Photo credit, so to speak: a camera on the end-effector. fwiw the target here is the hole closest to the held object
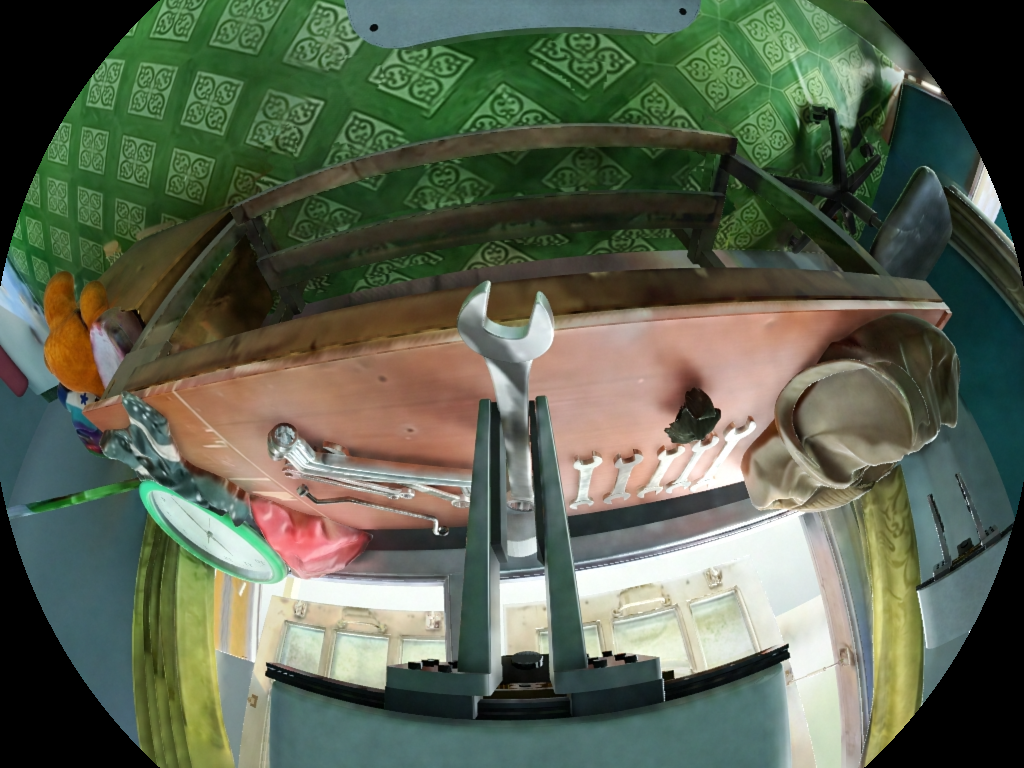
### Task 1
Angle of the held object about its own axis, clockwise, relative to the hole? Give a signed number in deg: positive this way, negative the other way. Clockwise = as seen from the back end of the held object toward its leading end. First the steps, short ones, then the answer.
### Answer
Across its leading end, its midline runs from [514, 505] to [531, 507]
Matched to the hole, that would run from [514, 507] to [531, 505]
So it's rolled about 12° clockwise
Final answer: 12
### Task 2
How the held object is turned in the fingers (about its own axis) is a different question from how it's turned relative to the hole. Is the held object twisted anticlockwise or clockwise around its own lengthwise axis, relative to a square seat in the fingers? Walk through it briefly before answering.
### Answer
Across its leading end, its midline runs from [514, 505] to [531, 507]
Square in the fingers, that would run from [514, 507] to [531, 506]
So it's rolled about 9° clockwise
Final answer: clockwise
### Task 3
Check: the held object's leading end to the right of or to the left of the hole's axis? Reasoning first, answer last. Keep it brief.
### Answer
Leading end at [523, 506], hole at [516, 505]
Gap along the axis ≈ 4.5 mm
Pushed straight in, it lands at [523, 509]
Its miss has a component of 6.7 px to the right
Scale that way ≈ 1.67 px/mm
Offset = 6.7 / 1.67 = 4.0 mm
Final answer: right
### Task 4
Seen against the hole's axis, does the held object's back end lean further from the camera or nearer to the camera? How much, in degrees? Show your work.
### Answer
If it were straight, the held object would be seen about 19° from end-on
It's seen about 20° from end-on
Its back end leans 20 - 19 = 1° further from the camera, so its leading end points nearer to the camera
Final answer: further, 1 degree
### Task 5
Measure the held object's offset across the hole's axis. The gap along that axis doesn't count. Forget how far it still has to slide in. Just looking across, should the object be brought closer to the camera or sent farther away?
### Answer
farther away
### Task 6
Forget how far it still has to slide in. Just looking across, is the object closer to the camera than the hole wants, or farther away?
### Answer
closer
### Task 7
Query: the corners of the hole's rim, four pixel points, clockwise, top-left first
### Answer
[496, 499], [534, 495], [536, 511], [497, 515]
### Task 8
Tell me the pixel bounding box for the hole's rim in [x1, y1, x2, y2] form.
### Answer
[496, 495, 536, 515]
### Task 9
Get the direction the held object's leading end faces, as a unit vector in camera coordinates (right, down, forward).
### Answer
[0.06, 0.63, 0.77]
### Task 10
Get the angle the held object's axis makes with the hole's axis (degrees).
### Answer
1 degree
